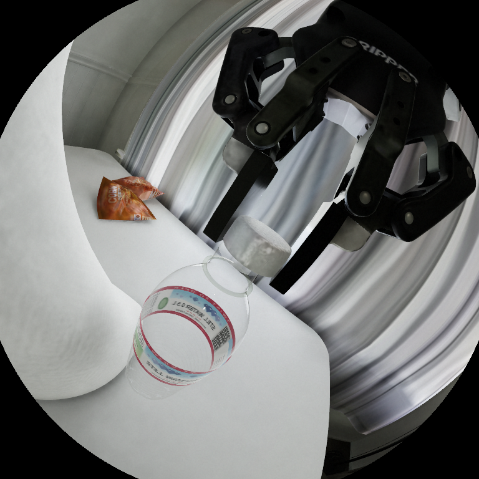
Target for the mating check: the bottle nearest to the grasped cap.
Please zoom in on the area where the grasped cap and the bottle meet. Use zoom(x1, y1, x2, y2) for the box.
zoom(190, 230, 290, 330)
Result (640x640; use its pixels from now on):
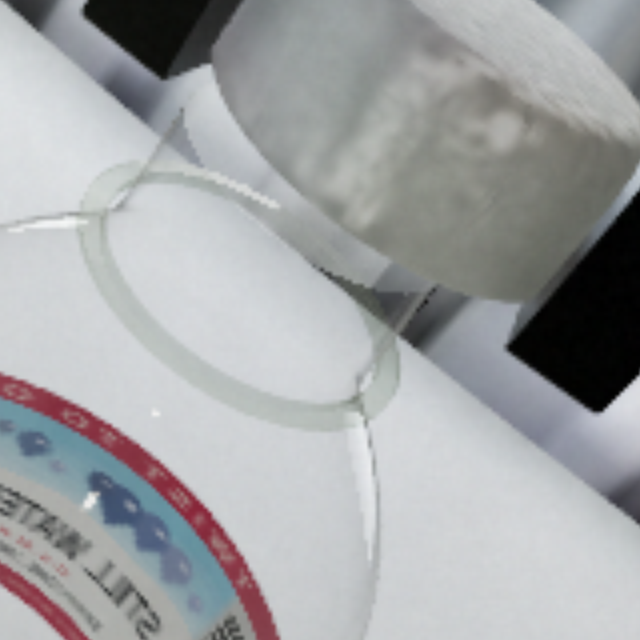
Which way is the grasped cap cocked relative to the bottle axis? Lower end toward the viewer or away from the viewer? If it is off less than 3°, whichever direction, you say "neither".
neither
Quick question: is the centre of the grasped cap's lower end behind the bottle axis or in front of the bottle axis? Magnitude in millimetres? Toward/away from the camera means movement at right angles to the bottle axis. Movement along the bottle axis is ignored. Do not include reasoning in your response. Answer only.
In front, 3.3 mm
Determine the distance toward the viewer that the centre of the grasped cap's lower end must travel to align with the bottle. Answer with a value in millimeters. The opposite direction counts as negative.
-3.3
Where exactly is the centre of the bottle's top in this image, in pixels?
[321, 181]
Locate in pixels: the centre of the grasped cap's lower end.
[392, 157]
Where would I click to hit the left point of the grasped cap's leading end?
[221, 34]
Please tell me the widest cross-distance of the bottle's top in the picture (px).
314 px
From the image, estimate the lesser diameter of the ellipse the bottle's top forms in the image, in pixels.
132 px
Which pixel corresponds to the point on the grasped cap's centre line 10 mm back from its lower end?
[478, 38]
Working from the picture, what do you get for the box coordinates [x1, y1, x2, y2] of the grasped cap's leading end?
[206, 28, 563, 308]
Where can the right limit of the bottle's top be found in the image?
[448, 274]
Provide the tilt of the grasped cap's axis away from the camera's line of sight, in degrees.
69°
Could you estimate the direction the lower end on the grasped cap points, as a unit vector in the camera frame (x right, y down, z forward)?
[-0.53, 0.79, 0.32]
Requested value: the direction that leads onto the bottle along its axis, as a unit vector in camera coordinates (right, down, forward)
[-0.53, 0.78, 0.34]
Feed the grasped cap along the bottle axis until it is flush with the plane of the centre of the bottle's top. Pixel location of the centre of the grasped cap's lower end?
[344, 222]
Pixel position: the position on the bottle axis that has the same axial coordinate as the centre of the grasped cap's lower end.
[367, 117]
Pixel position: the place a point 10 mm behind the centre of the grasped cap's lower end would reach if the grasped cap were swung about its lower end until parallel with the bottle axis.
[479, 40]
